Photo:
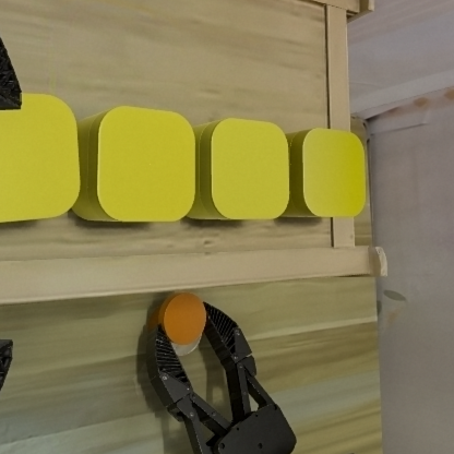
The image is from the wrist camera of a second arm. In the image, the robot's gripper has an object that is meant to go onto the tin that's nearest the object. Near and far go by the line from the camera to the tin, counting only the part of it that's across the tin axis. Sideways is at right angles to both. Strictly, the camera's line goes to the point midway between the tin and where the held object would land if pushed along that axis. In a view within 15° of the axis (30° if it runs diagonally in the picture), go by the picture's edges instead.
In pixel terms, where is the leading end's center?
(179,317)
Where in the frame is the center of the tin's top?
(182,330)
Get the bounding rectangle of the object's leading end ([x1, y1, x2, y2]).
[158, 291, 200, 343]
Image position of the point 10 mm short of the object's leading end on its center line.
(185,318)
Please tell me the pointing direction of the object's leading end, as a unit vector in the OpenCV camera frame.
[-0.56, 0.12, 0.82]
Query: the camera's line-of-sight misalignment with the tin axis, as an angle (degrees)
33.9
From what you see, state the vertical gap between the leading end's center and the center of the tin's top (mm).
2
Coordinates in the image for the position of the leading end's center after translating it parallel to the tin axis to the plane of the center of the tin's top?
(179,317)
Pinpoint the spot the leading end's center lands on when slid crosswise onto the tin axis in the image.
(183,330)
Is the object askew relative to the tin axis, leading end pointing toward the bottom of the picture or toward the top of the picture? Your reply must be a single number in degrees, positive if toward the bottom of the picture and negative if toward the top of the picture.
+0.4
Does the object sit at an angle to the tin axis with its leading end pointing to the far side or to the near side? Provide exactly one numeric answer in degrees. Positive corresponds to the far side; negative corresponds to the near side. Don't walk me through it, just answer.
-0.4
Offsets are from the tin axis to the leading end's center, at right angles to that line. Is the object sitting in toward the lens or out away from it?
in
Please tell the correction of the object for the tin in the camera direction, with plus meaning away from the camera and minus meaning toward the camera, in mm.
+9 mm
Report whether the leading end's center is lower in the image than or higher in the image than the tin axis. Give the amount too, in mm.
12 mm higher
